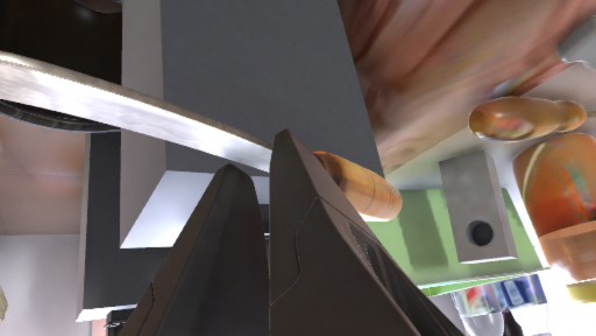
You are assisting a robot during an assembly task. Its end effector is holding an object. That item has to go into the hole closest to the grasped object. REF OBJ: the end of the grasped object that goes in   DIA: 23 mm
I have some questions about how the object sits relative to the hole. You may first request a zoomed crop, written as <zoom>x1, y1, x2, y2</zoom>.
<zoom>300, 76, 560, 336</zoom>
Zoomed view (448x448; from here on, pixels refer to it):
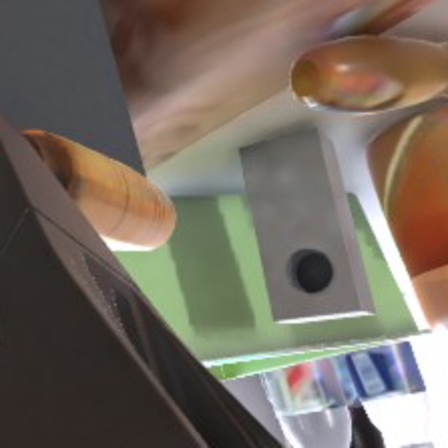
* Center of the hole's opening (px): (308, 270)
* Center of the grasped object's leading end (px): (142, 217)
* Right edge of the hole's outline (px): (333, 269)
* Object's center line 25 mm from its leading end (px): (117, 208)
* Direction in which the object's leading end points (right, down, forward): [0.47, 0.18, 0.87]
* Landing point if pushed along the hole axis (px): (307, 271)
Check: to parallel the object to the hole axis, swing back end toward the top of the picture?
Yes
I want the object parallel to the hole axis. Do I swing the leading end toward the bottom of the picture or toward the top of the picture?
Down
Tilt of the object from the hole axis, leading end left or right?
Left
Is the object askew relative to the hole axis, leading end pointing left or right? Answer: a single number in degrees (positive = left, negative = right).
10
